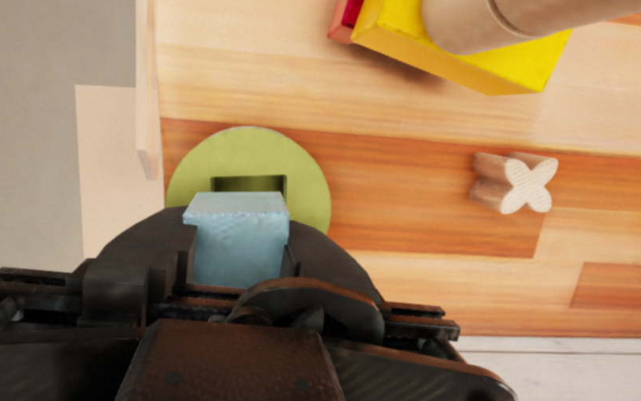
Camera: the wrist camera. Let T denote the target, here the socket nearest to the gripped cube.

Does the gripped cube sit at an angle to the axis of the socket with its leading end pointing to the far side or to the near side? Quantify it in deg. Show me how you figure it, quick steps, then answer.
If it were straight, the gripped cube would be seen about 19° from end-on
It's seen about 19° from end-on
Its rear end leans 19 - 19 = 0°
Final answer: 0°
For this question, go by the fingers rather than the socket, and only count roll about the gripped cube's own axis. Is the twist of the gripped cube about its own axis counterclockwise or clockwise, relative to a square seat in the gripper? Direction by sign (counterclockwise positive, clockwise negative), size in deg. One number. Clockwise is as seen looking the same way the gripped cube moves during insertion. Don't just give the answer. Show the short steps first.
Across its leading end, its midline runs from (198, 232) to (280, 232)
Square in the fingers, that would run from (198, 227) to (279, 236)
So it's rolled about 7° counterclockwise
Final answer: 7
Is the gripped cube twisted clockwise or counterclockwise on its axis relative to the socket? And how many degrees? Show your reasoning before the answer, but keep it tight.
Across its leading end, its midline runs from (198, 232) to (280, 232)
Matched to the socket, that would run from (198, 233) to (280, 230)
So it's rolled about 2° clockwise
Final answer: 2° clockwise
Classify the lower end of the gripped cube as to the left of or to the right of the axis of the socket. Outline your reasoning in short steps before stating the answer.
Leading end at (239, 232), socket at (249, 213)
Gap along the axis ≈ 27.4 mm
Pushed straight in, it lands at (241, 211)
Its miss has a component of 8.9 px left
Scale that way ≈ 2.34 px/mm
Offset = 8.9 / 2.34 = 3.8 mm
Final answer: Left
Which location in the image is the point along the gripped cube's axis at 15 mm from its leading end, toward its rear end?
(238, 247)
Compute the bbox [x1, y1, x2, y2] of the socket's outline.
[210, 174, 286, 250]
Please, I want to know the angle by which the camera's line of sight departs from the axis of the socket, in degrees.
16
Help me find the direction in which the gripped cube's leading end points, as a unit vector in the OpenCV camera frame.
[-0.10, -0.27, 0.96]
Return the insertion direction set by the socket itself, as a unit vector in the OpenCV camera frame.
[-0.09, -0.27, 0.96]
